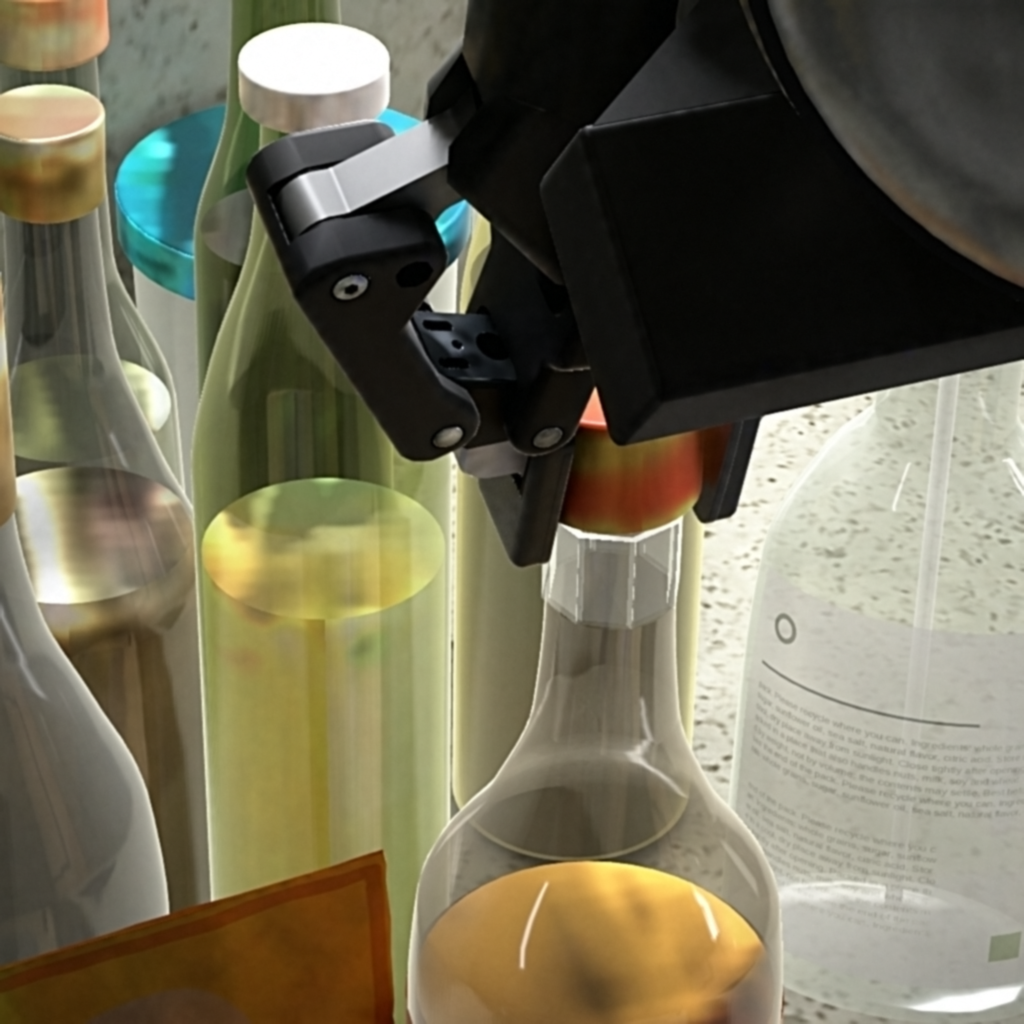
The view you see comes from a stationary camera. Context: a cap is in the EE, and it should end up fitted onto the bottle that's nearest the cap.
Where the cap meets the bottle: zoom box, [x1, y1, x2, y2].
[510, 380, 780, 650]
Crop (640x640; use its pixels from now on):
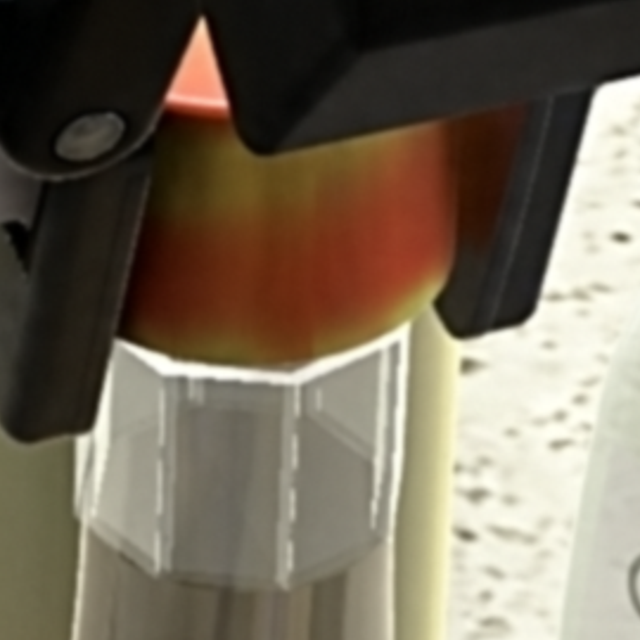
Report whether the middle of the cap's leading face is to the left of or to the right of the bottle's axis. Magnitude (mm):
0.1 mm left
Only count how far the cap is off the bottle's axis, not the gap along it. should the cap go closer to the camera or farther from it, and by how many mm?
farther from the camera, 2.7 mm
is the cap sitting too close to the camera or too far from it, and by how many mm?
too close to the camera, 2.7 mm
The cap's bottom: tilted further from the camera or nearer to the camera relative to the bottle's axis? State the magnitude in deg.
0°
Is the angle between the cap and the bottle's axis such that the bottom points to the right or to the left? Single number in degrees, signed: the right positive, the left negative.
+2
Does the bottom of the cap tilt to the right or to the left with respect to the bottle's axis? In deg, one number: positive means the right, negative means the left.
+2
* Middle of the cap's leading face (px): (247, 255)
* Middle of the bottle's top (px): (247, 287)
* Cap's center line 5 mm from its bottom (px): (247, 198)
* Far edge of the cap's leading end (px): (251, 141)
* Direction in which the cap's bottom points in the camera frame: [0.01, 0.83, 0.56]
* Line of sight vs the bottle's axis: 55°
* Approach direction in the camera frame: [-0.02, 0.82, 0.57]
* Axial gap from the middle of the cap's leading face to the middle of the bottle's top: 4.8 mm
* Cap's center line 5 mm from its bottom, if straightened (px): (249, 199)
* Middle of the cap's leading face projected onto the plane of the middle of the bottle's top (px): (244, 308)
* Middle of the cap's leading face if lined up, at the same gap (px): (249, 234)
